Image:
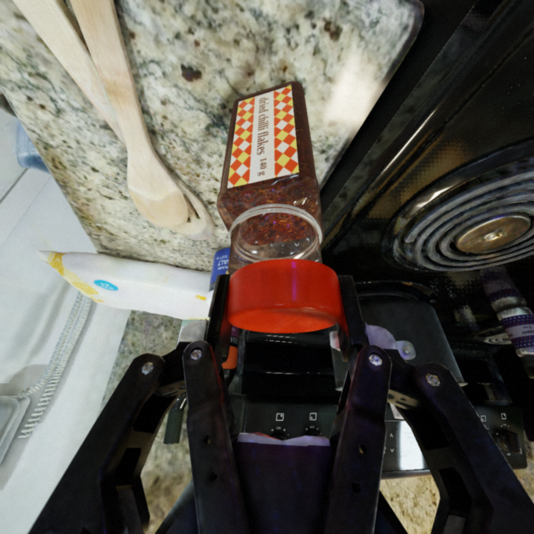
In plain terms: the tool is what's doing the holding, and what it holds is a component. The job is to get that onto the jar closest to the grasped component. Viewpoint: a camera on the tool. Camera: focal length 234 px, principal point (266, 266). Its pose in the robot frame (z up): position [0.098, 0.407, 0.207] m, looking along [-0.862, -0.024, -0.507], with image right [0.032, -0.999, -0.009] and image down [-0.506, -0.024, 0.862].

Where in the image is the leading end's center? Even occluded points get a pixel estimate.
(282, 282)
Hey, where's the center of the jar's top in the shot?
(275, 273)
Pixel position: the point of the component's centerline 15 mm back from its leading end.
(283, 309)
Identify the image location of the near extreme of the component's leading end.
(283, 256)
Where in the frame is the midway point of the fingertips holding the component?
(283, 279)
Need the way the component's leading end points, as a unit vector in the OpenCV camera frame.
[0.01, -0.90, 0.44]
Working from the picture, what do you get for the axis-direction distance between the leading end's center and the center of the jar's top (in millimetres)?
4.4
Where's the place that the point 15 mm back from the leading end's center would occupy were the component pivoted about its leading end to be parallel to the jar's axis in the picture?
(283, 308)
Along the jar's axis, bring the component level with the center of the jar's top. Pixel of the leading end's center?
(282, 275)
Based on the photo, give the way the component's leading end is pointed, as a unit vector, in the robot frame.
[0.07, 0.00, -1.00]
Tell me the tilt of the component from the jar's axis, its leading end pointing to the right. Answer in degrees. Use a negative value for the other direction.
0
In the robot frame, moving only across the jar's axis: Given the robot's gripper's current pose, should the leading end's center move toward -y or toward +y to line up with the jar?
+y
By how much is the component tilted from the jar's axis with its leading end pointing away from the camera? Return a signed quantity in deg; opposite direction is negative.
-4
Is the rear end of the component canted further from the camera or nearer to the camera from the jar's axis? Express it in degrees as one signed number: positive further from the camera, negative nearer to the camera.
4
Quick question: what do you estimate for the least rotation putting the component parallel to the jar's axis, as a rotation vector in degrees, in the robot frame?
[0, 4, 0]
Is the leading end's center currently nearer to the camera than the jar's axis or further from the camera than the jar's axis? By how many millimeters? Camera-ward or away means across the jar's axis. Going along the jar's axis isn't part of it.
2.4 mm further
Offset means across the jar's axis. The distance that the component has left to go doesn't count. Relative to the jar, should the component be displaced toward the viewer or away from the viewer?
Toward the viewer
